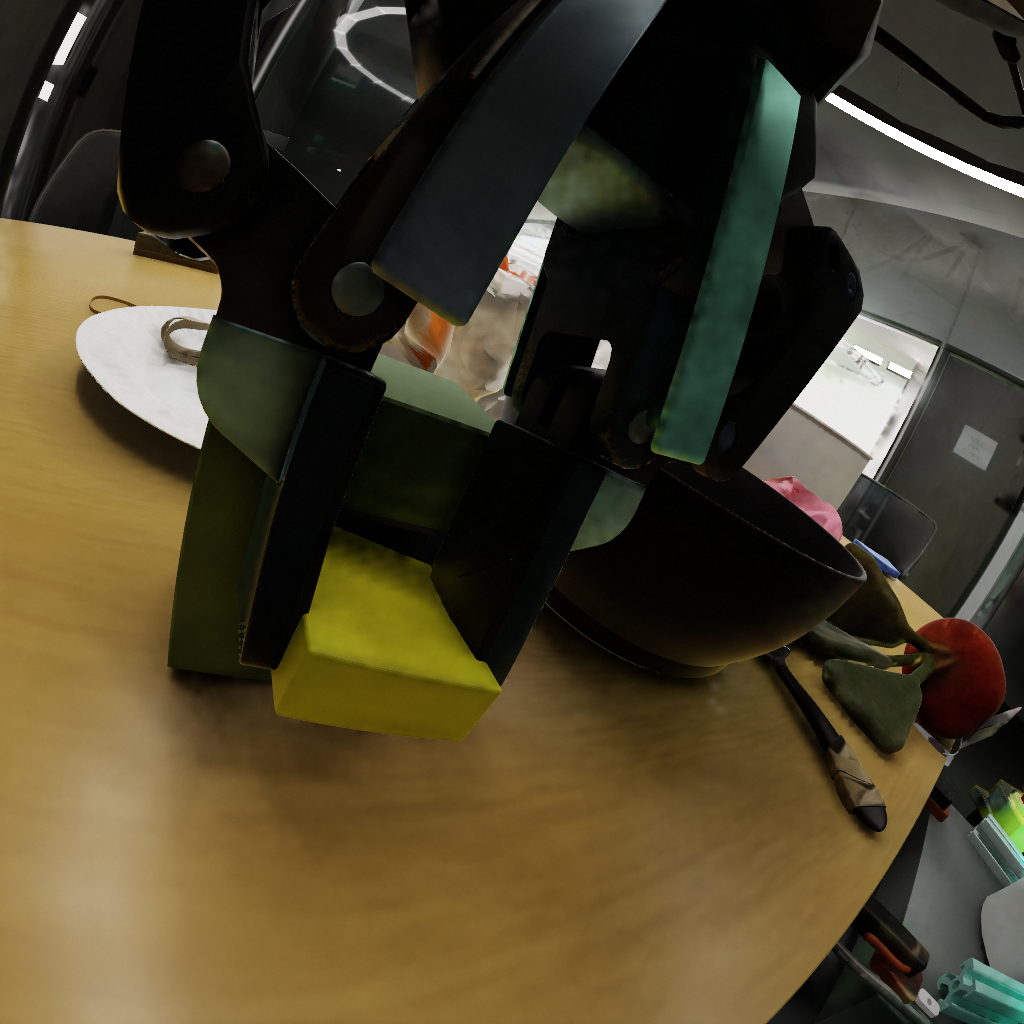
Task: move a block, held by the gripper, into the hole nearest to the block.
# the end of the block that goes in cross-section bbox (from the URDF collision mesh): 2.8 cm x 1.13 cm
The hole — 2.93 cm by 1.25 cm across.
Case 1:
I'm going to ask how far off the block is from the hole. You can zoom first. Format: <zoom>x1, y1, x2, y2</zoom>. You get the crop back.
<zoom>210, 420, 620, 830</zoom>
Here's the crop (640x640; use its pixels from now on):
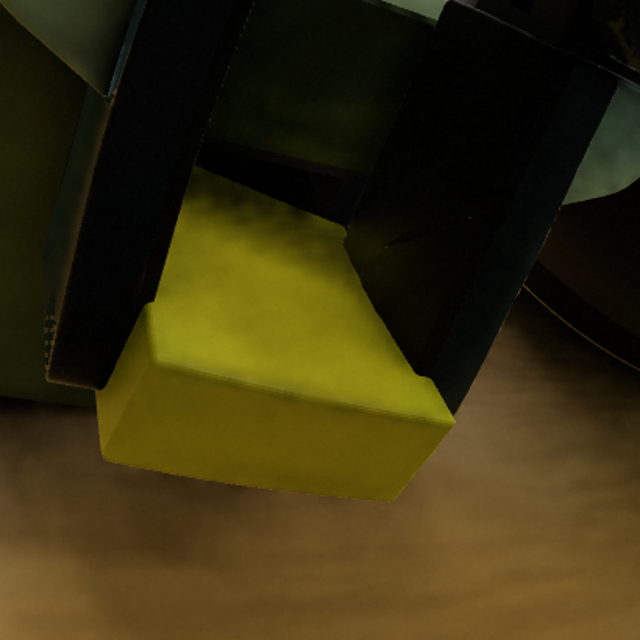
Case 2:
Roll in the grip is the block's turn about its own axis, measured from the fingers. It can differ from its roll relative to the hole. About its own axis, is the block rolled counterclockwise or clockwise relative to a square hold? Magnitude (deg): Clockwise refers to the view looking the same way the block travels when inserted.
9° clockwise
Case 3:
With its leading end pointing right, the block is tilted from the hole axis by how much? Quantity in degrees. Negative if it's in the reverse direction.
-1
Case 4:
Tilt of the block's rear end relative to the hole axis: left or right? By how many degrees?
1° right
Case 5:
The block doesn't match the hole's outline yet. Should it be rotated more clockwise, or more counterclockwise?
It should be rotated more counterclockwise.
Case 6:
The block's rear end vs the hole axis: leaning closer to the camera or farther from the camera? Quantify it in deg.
4° closer
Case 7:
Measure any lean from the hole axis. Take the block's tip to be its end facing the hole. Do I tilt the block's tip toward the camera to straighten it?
Yes.
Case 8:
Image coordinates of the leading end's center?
[220, 223]
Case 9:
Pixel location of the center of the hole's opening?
[213, 198]
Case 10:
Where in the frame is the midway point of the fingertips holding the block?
[238, 349]
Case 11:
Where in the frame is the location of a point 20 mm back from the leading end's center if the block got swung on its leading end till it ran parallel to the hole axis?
[256, 354]
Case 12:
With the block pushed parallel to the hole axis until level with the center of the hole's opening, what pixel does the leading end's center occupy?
[212, 195]
